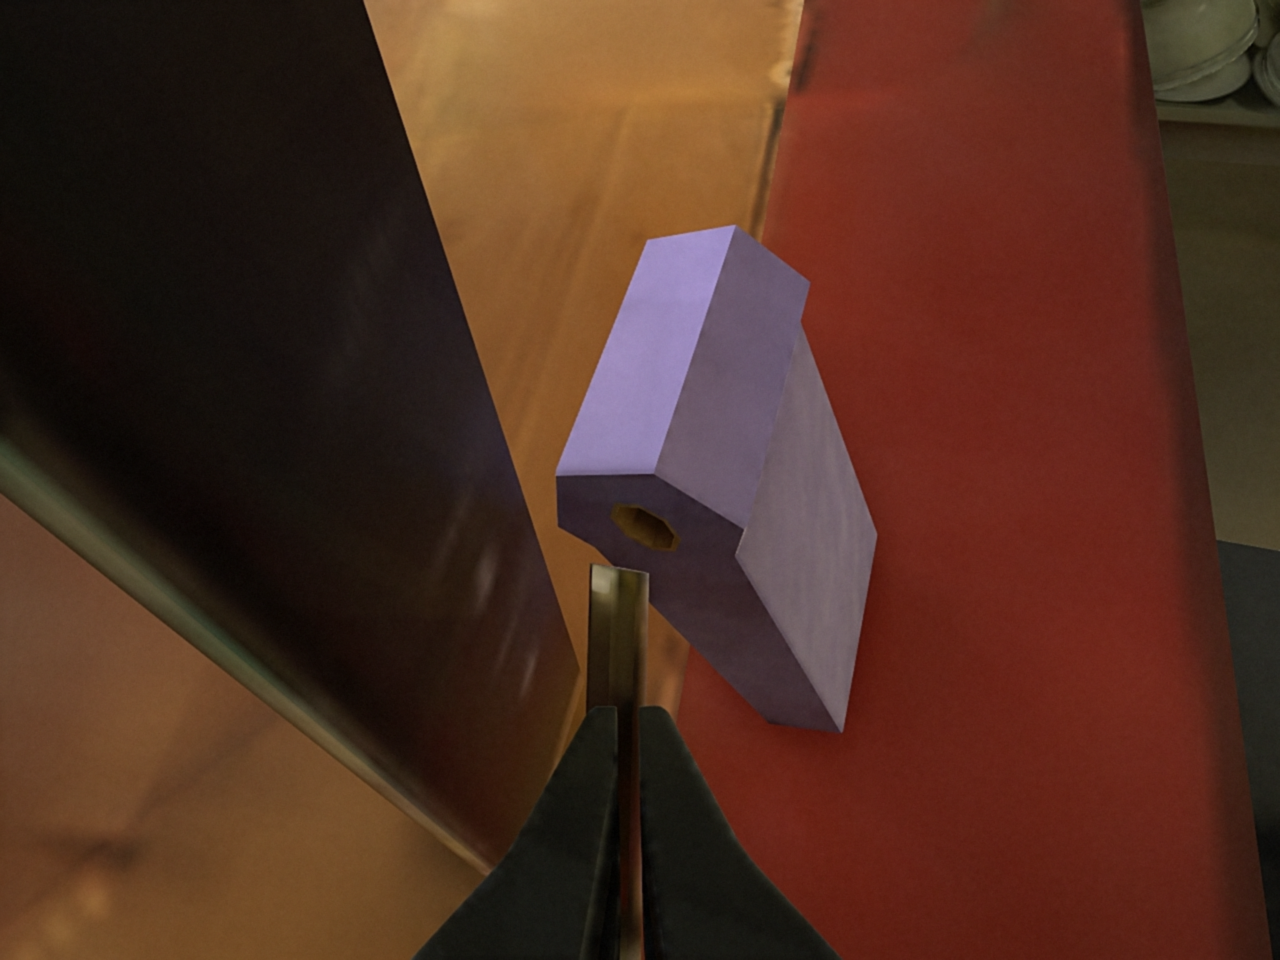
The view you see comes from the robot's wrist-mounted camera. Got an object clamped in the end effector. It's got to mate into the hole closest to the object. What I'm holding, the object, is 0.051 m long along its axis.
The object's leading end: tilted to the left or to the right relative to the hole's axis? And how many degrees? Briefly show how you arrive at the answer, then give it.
Leading end at (619, 563)
10 mm back along its center line: (617, 643)
If it were straight, that would be at (595, 635)
The difference has a component of 23.8 px to the right
At about 8.15 px/mm, that's 23.8 / 8.15 = 2.9 mm
Its back end leans asin(2.9 / 10) = 17° that way, so its leading end points to the left
So: Left, 17 deg

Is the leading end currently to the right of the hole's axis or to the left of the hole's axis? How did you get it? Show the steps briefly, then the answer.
Leading end at (619, 563), hole at (645, 528)
Gap along the axis ≈ 6.0 mm
Pushed straight in, it lands at (632, 523)
Its miss has a component of 13.2 px to the left
Scale that way ≈ 7.73 px/mm
Offset = 13.2 / 7.73 = 1.7 mm
So: Left

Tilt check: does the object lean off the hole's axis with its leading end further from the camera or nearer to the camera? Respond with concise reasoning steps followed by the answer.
If it were straight, the object would be seen about 66° from end-on
It's seen about 89° from end-on
Its back end leans 89 - 66 = 23° further from the camera, so its leading end points nearer to the camera
So: Nearer

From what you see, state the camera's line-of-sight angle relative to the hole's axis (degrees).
63 deg
